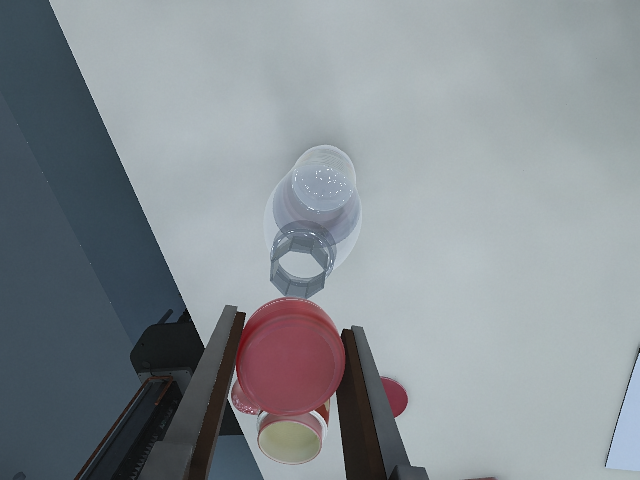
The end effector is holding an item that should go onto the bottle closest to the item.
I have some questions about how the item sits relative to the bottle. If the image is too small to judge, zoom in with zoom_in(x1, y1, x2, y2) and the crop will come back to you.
zoom_in(200, 220, 420, 440)
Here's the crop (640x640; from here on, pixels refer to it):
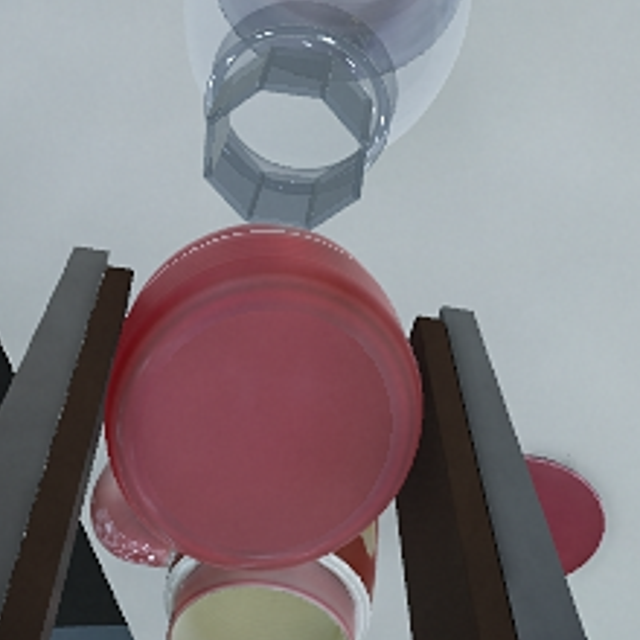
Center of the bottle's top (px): (284, 159)
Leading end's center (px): (260, 356)
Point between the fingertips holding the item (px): (265, 342)
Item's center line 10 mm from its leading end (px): (264, 394)
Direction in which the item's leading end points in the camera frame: [-0.14, -0.08, 0.99]
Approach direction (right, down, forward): [0.07, -0.39, 0.92]
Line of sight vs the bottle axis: 30.4°
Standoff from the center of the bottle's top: 4.1 cm
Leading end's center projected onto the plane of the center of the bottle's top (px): (302, 175)
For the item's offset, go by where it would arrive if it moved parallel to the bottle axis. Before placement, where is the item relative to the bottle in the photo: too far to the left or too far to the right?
It's too far to the right.
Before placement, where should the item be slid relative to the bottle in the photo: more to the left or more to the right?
It should be slid more to the left.
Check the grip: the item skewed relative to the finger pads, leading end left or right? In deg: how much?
0.2° left
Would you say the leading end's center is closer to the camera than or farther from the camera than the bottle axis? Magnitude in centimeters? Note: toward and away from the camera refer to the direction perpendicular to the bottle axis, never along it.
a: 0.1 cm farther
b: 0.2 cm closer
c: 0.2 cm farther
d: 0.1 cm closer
c
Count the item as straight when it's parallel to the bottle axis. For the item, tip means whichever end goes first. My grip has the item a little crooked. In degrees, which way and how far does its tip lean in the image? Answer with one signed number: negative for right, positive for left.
7.0°
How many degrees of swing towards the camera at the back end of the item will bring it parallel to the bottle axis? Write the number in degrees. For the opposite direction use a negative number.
-21.1
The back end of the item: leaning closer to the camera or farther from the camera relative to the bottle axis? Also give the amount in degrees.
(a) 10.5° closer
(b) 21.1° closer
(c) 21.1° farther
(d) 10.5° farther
b
